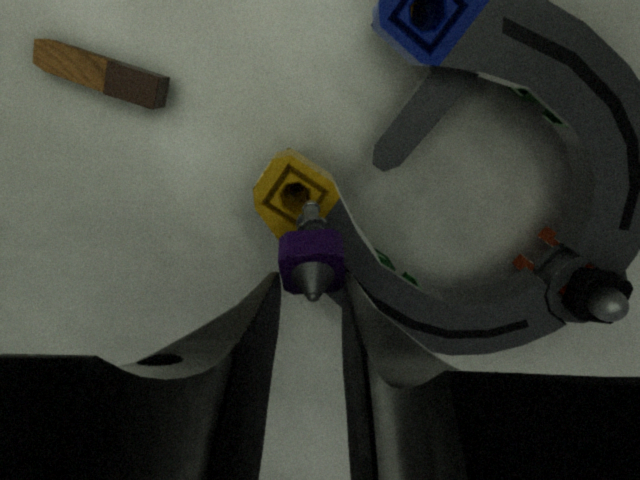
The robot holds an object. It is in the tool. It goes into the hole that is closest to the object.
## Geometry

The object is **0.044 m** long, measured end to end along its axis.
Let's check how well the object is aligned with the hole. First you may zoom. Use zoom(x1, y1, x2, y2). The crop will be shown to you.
zoom(250, 150, 370, 270)
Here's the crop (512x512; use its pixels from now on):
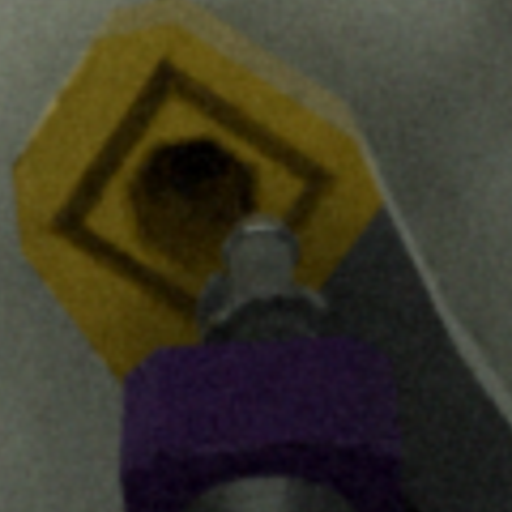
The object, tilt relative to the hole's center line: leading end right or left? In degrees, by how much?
3° left
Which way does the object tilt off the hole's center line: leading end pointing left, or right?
Left
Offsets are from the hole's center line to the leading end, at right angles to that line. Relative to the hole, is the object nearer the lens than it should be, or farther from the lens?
Nearer
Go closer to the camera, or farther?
Farther.
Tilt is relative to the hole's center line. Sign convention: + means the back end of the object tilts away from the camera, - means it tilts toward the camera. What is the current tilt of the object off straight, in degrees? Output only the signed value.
+26
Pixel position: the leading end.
(260, 232)
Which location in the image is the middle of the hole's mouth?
(194, 204)
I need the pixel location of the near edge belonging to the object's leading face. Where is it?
(263, 206)
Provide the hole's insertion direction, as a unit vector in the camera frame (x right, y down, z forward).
[-0.02, -0.36, 0.93]
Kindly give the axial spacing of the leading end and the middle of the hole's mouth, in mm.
11.5
